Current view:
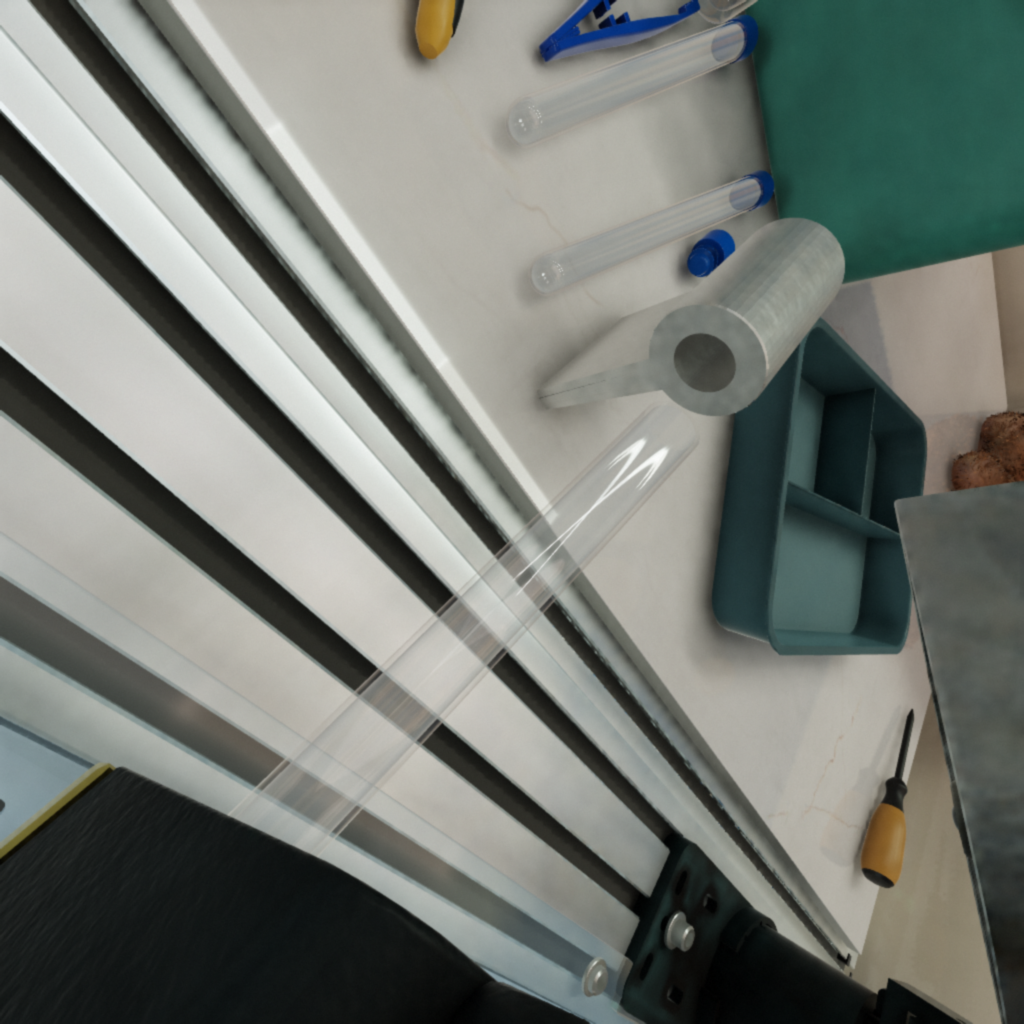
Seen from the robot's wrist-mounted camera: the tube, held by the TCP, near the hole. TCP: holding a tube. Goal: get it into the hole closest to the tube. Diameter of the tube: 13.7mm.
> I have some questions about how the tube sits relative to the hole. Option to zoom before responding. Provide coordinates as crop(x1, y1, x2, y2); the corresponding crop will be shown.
crop(540, 280, 900, 640)
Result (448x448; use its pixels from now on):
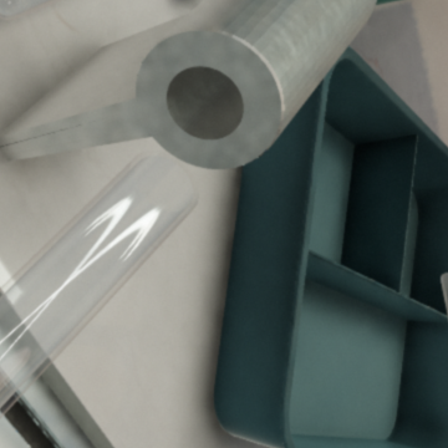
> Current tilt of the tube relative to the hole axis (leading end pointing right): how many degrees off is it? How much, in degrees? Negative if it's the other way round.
2
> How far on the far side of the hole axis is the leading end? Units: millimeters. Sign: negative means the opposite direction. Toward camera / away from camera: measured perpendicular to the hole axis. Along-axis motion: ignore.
-2.0
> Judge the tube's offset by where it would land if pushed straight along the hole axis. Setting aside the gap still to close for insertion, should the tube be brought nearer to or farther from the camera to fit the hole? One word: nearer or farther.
farther
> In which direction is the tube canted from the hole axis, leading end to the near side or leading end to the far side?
near side
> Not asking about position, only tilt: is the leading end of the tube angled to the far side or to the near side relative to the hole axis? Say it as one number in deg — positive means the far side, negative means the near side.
-5
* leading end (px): [163, 183]
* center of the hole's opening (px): [203, 104]
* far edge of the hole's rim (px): [182, 129]
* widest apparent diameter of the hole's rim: 80 px
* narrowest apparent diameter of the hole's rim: 69 px
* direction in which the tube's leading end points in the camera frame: [0.67, -0.62, 0.41]
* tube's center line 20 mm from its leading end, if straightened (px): [104, 250]
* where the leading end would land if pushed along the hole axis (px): [226, 111]
